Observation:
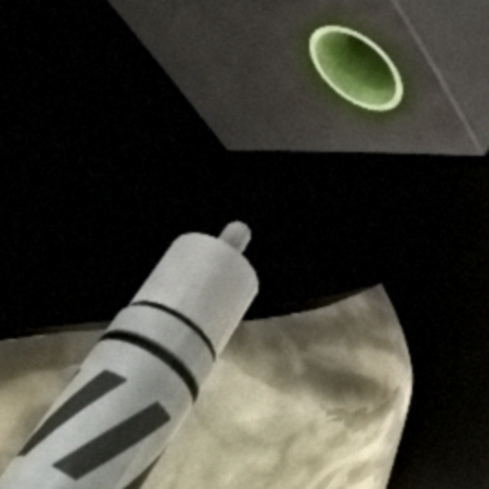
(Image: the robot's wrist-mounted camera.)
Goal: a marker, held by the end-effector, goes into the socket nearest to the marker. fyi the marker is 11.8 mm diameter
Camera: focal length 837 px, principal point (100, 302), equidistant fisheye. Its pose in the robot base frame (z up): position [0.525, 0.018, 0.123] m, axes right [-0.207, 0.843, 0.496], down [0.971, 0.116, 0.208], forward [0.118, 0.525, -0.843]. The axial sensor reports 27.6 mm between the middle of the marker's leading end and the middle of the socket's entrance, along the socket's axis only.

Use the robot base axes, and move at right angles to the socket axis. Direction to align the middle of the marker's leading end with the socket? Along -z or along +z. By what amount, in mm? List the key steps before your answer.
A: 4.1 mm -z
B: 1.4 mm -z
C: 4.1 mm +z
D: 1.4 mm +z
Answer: Move right ≈ -1.6 mm, along [0.46, 0.68, 0.57]
Move farther from the camera ≈ 0.6 mm, along [0.32, 0.47, -0.82]
z: -1.6 × 0.57 + 0.6 × -0.82 = -1.4 mm
Answer: B
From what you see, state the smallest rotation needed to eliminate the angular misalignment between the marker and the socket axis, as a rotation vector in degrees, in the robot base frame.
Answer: [9, 13, 5]
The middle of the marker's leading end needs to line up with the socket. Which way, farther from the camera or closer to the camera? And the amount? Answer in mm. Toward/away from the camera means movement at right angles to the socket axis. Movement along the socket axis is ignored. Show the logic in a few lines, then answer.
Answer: Leading end at (242, 225), socket at (355, 69)
Gap along the axis ≈ 27.6 mm
Pushed straight in, it lands at (366, 75)
Its miss has a component of 2.5 px closer to the camera
Scale that way ≈ 4.27 px/mm
Offset = 2.5 / 4.27 = 0.6 mm
Answer: 0.6 mm farther
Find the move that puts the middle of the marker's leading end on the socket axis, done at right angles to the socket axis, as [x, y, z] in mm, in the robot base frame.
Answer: [-0.5, -0.8, -1.4]
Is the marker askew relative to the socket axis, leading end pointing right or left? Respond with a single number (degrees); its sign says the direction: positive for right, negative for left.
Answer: -5
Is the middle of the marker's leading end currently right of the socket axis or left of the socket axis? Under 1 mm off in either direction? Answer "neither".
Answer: Right
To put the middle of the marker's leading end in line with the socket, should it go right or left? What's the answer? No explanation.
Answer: Left
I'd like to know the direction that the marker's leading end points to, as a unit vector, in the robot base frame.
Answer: [-0.75, 0.60, -0.28]
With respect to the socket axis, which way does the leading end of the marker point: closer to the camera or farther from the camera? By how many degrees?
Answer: 16° farther
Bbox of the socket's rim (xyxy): [315, 31, 396, 105]
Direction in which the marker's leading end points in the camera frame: [0.53, -0.71, 0.46]
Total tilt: 17°
